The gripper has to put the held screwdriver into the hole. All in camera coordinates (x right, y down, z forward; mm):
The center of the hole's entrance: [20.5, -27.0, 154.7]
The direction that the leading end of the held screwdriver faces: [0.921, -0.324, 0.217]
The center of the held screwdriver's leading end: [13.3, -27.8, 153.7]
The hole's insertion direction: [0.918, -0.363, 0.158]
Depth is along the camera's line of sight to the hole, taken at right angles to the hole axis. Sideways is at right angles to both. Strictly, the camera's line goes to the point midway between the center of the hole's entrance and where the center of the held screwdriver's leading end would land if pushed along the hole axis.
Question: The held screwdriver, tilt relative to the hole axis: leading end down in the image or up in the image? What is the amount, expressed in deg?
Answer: 3 deg down

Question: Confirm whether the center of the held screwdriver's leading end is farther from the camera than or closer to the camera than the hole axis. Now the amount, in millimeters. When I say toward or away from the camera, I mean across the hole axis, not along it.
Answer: 0 mm

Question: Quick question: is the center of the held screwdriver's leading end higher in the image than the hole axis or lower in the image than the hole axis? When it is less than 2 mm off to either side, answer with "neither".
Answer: Higher

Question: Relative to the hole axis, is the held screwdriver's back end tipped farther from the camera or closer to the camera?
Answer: Closer
